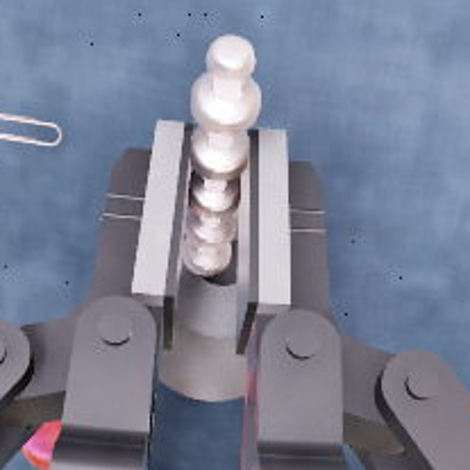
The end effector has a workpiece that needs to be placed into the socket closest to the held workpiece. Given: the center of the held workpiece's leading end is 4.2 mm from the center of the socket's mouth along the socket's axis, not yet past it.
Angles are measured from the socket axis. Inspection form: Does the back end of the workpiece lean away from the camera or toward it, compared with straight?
The back end leans 12° toward the camera.
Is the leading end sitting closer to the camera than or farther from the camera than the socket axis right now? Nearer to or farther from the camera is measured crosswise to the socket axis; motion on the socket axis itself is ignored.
Closer
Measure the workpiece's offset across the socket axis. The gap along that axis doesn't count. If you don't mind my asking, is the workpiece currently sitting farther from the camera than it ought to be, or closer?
closer
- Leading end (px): [206, 255]
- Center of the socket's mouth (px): [222, 261]
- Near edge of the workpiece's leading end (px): [203, 277]
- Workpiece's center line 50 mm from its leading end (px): [219, 149]
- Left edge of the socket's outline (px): [193, 257]
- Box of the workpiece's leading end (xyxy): [182, 233, 230, 277]
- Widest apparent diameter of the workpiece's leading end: 48 px
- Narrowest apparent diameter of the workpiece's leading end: 43 px
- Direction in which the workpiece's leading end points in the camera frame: [-0.04, 0.57, 0.82]
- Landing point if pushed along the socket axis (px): [205, 264]
